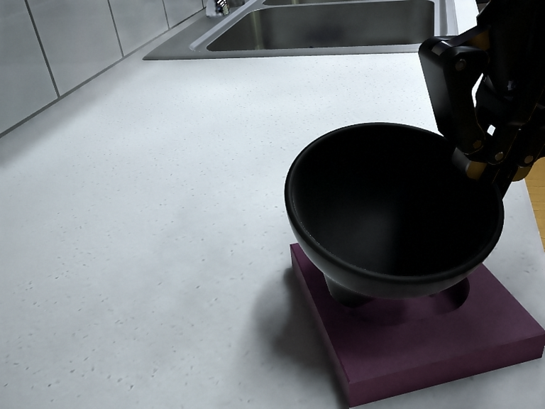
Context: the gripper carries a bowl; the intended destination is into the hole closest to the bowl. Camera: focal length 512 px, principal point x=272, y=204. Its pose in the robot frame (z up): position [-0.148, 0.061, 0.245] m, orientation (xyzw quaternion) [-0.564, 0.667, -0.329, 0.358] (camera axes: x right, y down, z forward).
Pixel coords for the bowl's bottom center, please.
x=376, y=255
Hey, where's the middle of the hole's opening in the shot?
x=393, y=274
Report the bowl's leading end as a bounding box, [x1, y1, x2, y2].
[310, 206, 451, 312]
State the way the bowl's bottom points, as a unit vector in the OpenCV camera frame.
[0.01, 0.66, 0.75]
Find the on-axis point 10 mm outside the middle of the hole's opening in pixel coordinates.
x=394, y=262
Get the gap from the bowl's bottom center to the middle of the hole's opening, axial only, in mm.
12.0
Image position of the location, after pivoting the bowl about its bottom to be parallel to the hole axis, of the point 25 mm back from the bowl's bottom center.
x=376, y=224
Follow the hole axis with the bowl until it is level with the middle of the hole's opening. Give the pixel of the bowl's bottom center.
x=376, y=269
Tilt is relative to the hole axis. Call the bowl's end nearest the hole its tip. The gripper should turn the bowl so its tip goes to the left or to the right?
So the tip goes to the right.
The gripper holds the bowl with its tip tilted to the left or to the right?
The tip is tilted to the left.
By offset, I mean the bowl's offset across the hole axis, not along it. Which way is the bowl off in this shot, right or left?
It's off to the left.
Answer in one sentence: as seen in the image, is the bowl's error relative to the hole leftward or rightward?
Its error is leftward.
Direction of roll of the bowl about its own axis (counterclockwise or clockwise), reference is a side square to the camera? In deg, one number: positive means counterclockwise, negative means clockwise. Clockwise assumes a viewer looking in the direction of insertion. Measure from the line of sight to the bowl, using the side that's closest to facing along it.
27
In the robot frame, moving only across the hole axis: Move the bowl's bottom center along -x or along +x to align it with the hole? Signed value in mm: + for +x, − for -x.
-7.8
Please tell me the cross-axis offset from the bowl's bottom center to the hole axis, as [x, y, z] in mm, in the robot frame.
[-7.8, -9.4, 0.0]
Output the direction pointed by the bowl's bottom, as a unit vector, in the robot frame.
[0.30, 0.06, -0.95]
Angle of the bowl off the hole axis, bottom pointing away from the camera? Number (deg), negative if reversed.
16
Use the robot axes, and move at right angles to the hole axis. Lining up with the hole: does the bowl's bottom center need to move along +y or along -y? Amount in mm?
9.4 mm -y
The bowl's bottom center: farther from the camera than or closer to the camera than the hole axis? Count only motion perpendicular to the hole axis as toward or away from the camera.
Farther
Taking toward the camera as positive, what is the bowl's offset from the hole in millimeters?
-4.7 mm
